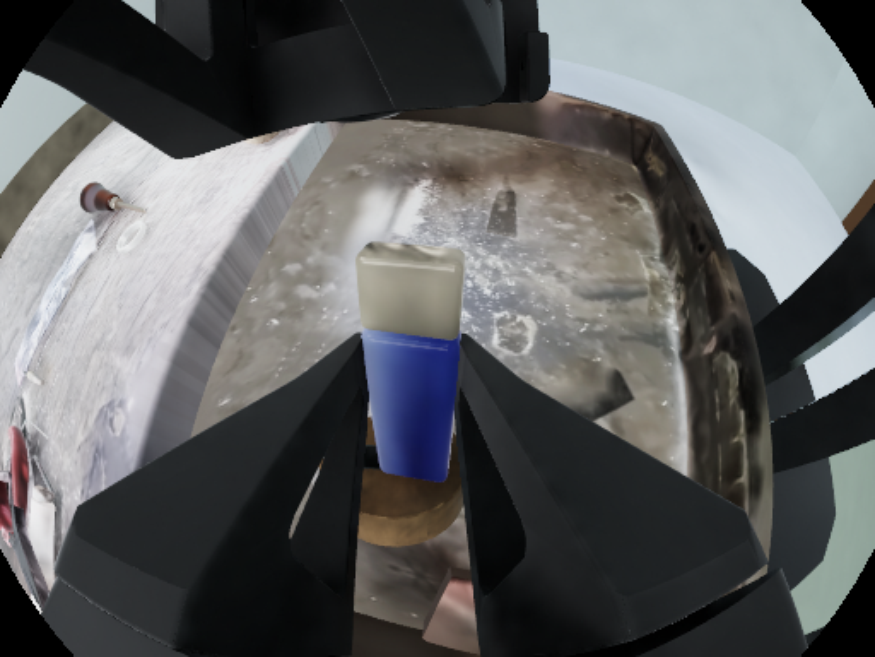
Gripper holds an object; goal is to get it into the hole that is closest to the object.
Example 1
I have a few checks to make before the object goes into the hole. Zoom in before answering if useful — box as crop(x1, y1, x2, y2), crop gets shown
crop(170, 190, 570, 590)
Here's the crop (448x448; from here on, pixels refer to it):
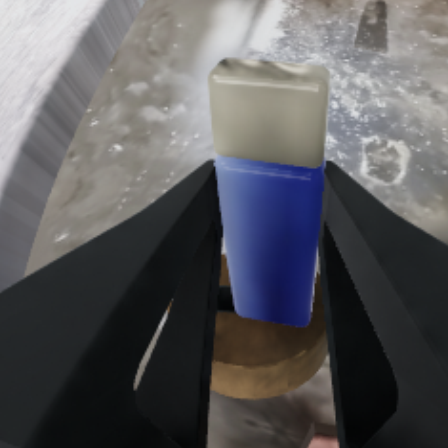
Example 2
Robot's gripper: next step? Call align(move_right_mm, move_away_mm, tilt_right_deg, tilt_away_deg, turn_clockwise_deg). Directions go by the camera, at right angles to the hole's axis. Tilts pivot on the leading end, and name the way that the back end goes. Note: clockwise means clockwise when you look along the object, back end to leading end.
align(-7.5, 7.1, 0, 10, -11)
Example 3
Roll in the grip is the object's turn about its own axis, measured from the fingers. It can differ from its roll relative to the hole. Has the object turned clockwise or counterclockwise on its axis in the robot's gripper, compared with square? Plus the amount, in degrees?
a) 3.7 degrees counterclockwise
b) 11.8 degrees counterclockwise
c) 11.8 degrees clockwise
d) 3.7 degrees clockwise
c
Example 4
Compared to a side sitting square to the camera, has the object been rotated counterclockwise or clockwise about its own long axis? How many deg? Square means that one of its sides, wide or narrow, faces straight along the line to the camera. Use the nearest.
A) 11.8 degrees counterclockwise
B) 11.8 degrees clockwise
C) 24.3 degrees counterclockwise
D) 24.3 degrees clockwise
B
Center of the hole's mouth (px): [250, 299]
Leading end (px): [273, 311]
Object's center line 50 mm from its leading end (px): [273, 191]
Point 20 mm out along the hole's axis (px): [247, 253]
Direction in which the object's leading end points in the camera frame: [-0.05, 0.83, 0.55]
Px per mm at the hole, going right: 3.0
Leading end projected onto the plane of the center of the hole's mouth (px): [273, 313]
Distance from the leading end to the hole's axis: 10 mm
